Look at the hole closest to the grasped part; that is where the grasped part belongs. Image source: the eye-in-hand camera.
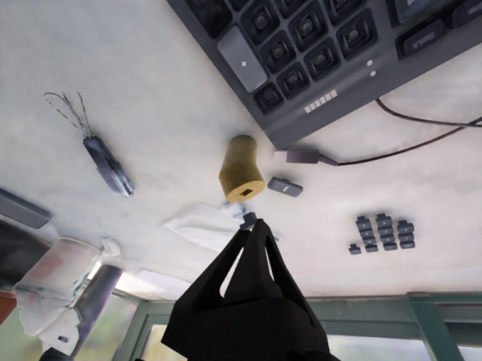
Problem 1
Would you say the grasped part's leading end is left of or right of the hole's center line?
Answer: left
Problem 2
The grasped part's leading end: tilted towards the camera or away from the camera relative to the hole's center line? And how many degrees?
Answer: towards, 3 deg
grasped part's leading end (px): (248, 214)
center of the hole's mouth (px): (246, 192)
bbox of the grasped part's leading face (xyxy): [242, 212, 255, 215]
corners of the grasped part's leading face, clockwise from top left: (242, 215), (250, 212), (255, 212), (247, 215)
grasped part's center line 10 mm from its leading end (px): (252, 225)
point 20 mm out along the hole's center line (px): (255, 214)
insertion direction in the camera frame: [-0.35, -0.83, 0.44]
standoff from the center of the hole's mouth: 13.3 mm
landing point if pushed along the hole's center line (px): (243, 200)
